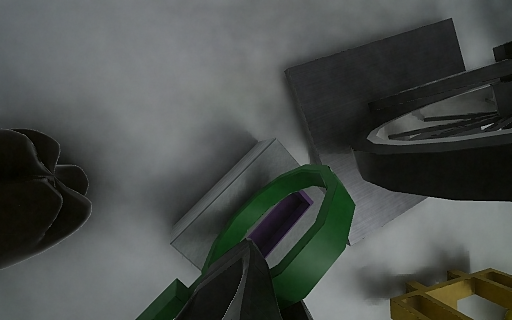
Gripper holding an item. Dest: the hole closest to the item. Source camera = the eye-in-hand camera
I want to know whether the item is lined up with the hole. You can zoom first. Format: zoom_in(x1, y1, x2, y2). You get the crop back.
zoom_in(160, 100, 370, 310)
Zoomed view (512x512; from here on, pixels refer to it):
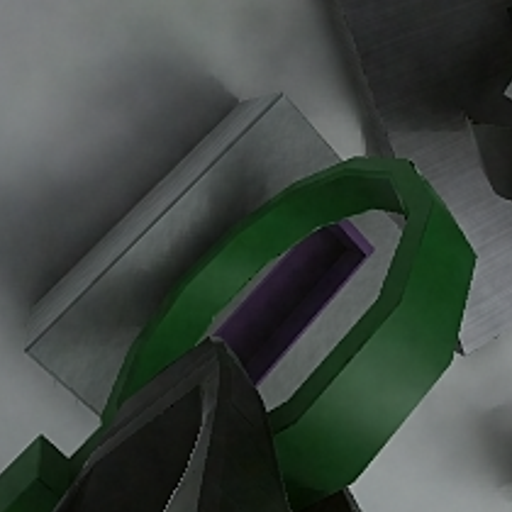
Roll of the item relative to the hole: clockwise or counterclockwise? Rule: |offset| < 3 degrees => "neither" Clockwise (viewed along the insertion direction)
neither
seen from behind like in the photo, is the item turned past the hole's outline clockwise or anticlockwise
clockwise
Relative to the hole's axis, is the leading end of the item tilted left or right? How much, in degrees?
right, 1 degree
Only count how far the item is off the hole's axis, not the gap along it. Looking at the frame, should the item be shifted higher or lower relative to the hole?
Lower
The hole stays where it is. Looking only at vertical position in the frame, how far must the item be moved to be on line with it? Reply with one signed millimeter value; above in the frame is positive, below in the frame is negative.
-14 mm
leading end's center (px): [219, 270]
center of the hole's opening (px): [275, 316]
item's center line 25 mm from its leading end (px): [252, 295]
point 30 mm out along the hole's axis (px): [327, 356]
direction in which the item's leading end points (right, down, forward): [-0.29, 0.01, 0.96]
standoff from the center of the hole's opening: 3 mm
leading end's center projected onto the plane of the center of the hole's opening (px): [216, 268]
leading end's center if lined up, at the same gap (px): [279, 319]
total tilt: 1 degree
